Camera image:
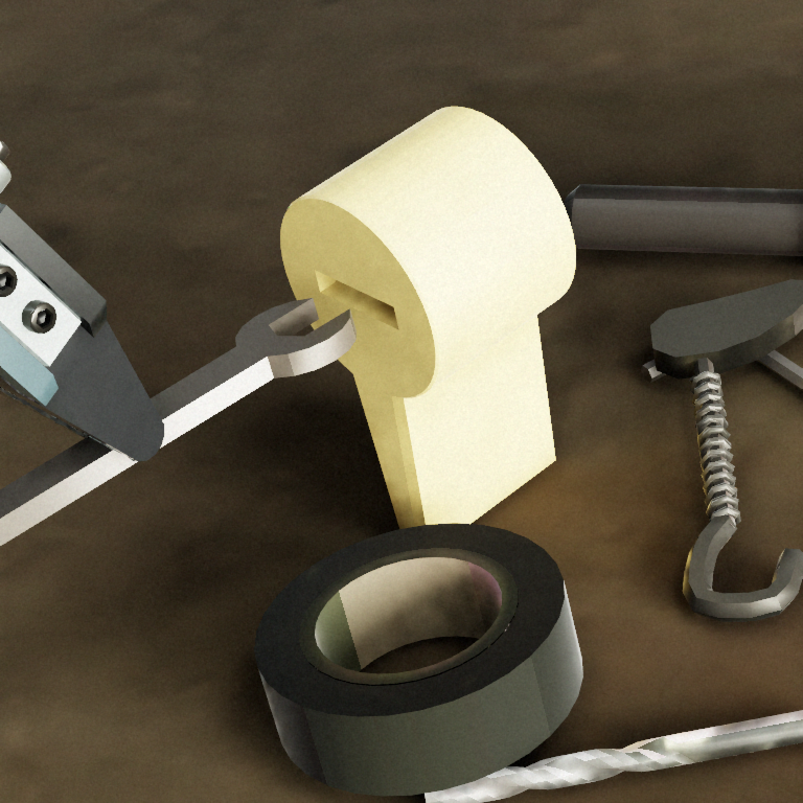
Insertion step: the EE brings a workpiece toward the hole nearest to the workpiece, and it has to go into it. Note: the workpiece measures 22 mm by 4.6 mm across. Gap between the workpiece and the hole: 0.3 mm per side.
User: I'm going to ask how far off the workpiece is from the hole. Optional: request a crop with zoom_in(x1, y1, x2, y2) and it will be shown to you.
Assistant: zoom_in(0, 80, 500, 580)
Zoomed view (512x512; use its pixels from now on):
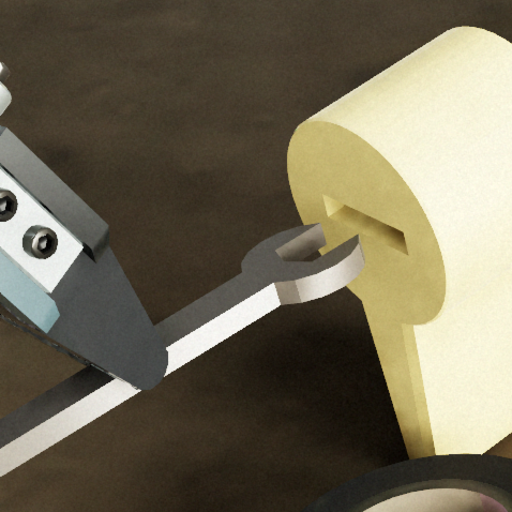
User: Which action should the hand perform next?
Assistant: Tilt the workpiece's tail end 2° away from the camera, pivoting on its leading end. Turn it 8° clockwise, as seen from its tail end. Move the workpiece 2 mm away from the camera. Then slide it straight in.
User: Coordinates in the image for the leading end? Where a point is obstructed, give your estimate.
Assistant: [342, 239]
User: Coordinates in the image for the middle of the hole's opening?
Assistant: [364, 224]
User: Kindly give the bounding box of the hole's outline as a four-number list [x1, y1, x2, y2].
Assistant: [322, 193, 408, 255]
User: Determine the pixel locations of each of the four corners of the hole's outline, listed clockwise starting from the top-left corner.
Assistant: [322, 193], [403, 232], [408, 255], [327, 216]
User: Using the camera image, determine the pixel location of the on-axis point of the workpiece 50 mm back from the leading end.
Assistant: [127, 370]
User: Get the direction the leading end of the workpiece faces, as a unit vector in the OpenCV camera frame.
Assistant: [0.73, -0.47, 0.50]
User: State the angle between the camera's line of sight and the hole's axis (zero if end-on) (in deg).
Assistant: 62°
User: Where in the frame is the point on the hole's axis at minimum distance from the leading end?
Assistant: [338, 242]
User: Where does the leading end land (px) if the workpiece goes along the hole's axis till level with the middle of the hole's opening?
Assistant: [369, 221]
